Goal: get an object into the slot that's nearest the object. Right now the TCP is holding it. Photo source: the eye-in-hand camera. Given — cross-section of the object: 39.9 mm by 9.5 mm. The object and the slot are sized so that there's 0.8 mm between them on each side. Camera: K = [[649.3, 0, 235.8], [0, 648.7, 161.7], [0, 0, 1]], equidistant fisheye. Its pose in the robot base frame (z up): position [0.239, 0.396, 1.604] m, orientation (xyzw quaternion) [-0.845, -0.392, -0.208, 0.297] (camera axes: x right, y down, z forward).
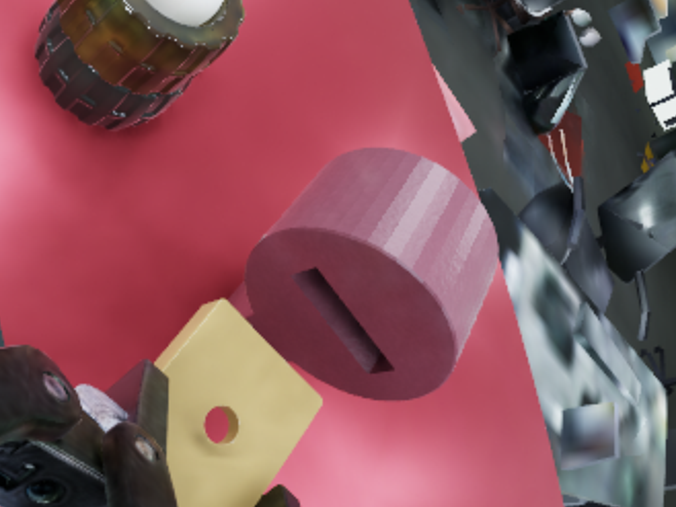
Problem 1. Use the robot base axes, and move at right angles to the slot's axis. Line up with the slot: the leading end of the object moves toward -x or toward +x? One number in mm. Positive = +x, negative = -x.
15.6

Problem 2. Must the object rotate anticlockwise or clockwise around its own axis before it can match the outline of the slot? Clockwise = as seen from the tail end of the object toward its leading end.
Clockwise

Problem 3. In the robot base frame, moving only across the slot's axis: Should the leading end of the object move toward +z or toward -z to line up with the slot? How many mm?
-z, 1.4 mm

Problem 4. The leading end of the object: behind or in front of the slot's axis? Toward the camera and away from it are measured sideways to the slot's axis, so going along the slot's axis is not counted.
In front

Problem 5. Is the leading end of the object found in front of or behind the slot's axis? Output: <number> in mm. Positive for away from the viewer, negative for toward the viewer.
-8.6

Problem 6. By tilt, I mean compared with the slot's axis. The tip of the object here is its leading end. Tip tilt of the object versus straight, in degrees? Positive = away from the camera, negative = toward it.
-4.9°

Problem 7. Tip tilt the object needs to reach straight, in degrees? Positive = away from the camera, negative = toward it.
+4.9°

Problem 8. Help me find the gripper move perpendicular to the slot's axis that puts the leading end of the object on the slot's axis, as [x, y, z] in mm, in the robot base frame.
[15.6, 0.0, -1.4]

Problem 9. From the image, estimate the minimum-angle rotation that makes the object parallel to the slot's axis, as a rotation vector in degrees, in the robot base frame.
[-4, 0, -3]

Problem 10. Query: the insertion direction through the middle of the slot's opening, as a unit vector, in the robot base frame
[0.00, 1.00, 0.00]

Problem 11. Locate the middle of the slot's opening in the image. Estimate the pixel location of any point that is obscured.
(343, 324)

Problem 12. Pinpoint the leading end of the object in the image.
(265, 352)

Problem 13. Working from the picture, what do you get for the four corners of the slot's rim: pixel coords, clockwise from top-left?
(289, 275), (316, 266), (395, 370), (368, 374)

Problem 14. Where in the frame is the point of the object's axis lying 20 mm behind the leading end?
(222, 411)

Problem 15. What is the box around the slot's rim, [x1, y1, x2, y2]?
[289, 266, 395, 374]

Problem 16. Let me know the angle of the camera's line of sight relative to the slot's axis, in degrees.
53.3 deg

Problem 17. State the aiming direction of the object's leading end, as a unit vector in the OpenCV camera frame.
[0.55, -0.58, 0.61]

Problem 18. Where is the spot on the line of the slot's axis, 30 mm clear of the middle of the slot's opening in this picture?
(293, 399)

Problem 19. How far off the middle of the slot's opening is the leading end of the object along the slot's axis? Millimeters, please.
28.0 mm

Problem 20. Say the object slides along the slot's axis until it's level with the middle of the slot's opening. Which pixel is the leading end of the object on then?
(316, 283)

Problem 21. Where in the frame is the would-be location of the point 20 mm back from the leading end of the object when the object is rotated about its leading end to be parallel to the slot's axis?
(222, 408)

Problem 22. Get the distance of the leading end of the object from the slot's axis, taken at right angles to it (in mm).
15.7 mm

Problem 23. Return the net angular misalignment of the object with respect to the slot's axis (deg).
4.9 deg
